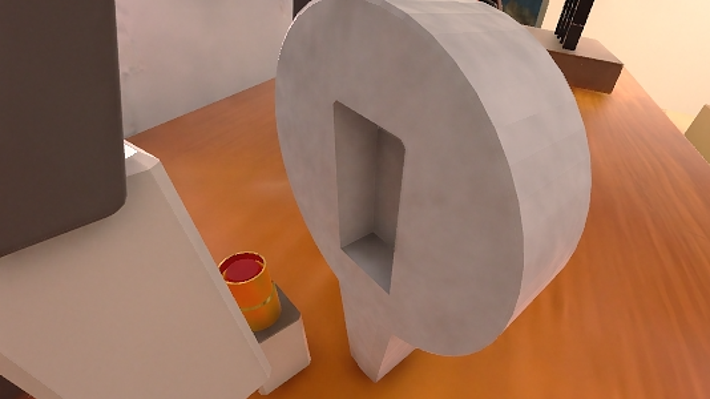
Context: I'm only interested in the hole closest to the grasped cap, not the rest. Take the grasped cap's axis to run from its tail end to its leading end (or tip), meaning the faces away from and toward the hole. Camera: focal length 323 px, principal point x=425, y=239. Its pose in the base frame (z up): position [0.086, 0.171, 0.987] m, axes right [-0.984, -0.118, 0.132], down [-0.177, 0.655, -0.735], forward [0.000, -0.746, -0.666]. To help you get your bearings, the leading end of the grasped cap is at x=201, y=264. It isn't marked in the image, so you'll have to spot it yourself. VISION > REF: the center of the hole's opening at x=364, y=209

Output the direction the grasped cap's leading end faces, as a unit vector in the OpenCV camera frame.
[0.59, -0.49, 0.64]

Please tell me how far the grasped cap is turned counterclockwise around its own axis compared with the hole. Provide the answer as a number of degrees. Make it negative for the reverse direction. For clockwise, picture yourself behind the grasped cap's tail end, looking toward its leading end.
10.4

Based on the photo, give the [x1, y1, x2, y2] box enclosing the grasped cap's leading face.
[98, 118, 276, 372]

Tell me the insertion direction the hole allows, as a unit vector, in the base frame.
[-0.61, -0.79, 0.00]

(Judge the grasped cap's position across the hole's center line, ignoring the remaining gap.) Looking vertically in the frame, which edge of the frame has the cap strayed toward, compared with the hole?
The top edge

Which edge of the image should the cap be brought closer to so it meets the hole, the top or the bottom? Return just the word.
bottom

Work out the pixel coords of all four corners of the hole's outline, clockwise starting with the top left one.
x=332, y=97, x=406, y=142, x=389, y=295, x=340, y=248

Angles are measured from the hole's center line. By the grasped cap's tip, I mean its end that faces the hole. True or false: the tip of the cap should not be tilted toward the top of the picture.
True

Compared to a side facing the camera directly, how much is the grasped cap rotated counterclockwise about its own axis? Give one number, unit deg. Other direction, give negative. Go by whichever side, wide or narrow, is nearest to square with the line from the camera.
-33.0

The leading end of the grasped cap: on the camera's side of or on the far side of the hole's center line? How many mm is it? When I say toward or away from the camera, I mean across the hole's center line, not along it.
Camera's side, 5.3 mm

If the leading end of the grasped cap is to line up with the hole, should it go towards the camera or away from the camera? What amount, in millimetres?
Away, 5.3 mm

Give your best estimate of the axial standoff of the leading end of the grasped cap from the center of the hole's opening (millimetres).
35.5 mm

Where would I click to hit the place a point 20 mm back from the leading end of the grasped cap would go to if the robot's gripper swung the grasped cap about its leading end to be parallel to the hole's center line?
x=30, y=335

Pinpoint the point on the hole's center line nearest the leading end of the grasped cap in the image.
x=206, y=279

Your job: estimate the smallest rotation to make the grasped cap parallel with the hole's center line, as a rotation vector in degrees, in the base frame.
[1, -1, -8]

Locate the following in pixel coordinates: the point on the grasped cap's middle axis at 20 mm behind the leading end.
x=37, y=350

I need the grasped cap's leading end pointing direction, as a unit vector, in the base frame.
[-0.50, -0.87, 0.02]

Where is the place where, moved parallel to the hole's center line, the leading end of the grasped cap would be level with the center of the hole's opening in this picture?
x=370, y=194

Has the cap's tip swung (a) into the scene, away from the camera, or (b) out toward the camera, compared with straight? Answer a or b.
a
